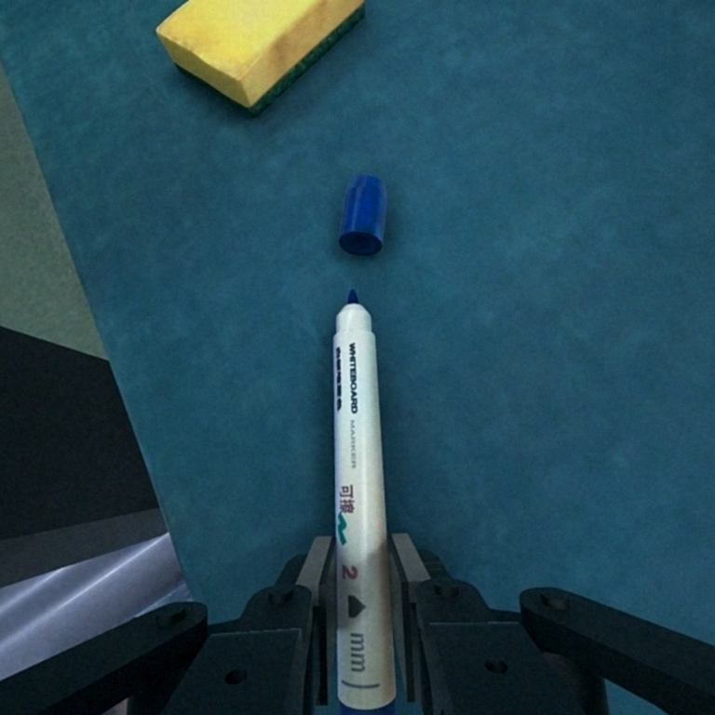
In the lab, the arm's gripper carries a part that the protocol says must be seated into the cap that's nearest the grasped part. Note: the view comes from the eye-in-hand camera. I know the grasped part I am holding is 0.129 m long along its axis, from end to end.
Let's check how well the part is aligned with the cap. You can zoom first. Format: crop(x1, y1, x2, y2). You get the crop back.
crop(230, 170, 470, 410)
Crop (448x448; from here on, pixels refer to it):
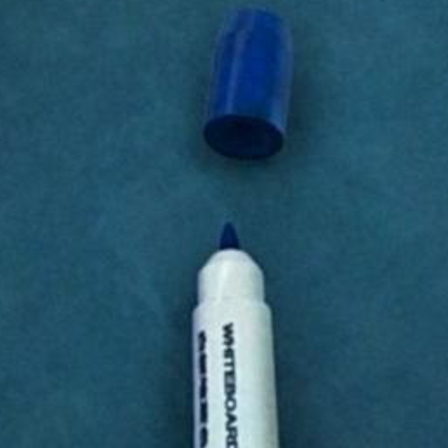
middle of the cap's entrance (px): (243, 139)
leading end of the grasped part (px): (228, 225)
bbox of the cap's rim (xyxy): [213, 122, 272, 155]
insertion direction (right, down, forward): [0.11, -0.96, 0.24]
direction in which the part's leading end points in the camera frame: [-0.04, -0.93, 0.36]
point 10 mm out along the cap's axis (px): (238, 178)
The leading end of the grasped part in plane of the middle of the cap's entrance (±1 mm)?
no
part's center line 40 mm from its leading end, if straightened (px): (206, 413)
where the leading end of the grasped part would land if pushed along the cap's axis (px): (241, 118)
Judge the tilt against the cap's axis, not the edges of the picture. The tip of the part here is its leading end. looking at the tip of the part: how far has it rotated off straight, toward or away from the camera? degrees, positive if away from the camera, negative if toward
+8°
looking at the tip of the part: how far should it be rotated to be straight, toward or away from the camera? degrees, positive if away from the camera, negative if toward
-8°
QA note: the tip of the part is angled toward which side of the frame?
Left
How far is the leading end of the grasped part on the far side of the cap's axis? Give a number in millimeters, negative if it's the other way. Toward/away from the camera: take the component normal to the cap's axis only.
-8.2
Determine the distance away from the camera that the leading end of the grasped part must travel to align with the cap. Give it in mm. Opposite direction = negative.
+8.2
